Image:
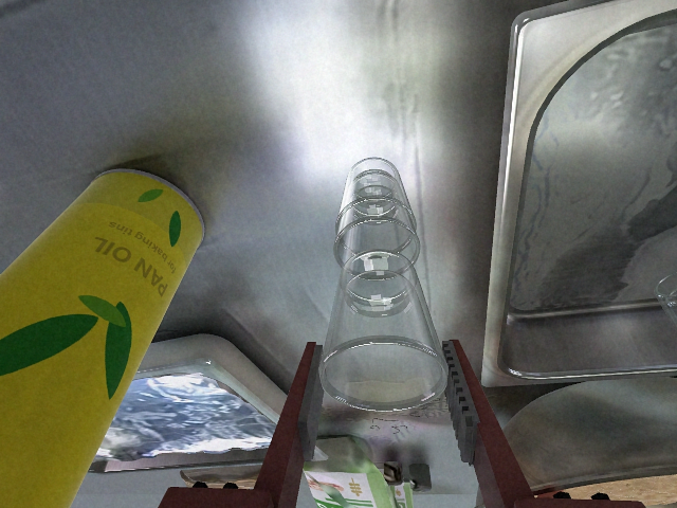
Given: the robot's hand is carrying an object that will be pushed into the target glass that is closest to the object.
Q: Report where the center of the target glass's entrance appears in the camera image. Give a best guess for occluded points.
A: (376, 252)
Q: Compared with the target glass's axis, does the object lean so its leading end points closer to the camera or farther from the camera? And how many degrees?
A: 5° farther
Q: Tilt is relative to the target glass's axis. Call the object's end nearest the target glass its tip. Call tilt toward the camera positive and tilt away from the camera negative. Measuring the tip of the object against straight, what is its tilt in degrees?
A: -5°
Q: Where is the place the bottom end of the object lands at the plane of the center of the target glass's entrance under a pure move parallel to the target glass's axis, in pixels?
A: (375, 243)
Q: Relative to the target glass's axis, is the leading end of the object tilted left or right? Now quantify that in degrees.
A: 0°
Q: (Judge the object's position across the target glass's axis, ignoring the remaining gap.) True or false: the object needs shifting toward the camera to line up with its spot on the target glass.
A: False
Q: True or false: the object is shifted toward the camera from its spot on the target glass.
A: True
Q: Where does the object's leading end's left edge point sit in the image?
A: (340, 278)
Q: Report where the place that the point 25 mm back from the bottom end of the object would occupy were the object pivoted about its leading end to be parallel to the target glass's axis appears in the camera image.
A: (379, 315)
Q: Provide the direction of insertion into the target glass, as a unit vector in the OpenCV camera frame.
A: [0.05, -0.69, 0.72]
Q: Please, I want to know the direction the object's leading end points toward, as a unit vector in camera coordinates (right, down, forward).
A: [0.05, -0.64, 0.77]
